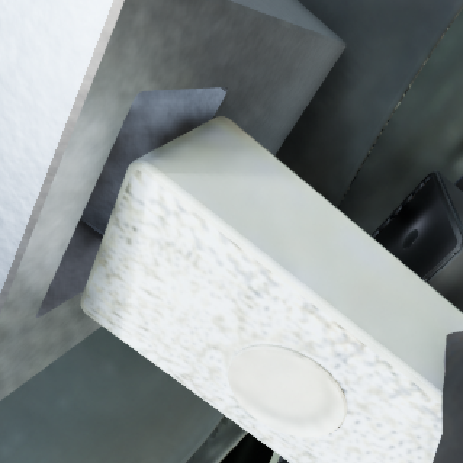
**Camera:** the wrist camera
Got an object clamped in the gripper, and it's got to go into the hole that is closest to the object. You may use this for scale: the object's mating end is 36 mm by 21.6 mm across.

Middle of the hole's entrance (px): (135, 199)
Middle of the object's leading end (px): (144, 212)
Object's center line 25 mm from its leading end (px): (268, 305)
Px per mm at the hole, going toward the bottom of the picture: 6.4
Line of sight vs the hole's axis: 71.5 degrees
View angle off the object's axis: 74.5 degrees
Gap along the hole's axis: 1.4 mm
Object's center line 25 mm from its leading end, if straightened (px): (268, 305)

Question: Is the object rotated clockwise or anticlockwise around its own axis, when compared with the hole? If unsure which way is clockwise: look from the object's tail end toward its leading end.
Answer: Anticlockwise

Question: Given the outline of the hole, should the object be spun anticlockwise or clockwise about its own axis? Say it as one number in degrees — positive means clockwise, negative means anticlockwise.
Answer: 12.7

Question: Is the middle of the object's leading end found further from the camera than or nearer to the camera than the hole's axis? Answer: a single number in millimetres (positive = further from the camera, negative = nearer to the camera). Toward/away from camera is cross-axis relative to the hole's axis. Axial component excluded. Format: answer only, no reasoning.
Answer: 2.8

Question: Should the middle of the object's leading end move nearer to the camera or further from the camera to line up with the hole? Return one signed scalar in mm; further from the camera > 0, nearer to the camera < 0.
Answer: -2.8

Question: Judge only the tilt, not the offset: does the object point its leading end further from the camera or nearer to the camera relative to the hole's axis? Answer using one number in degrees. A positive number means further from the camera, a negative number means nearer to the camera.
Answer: -1.5
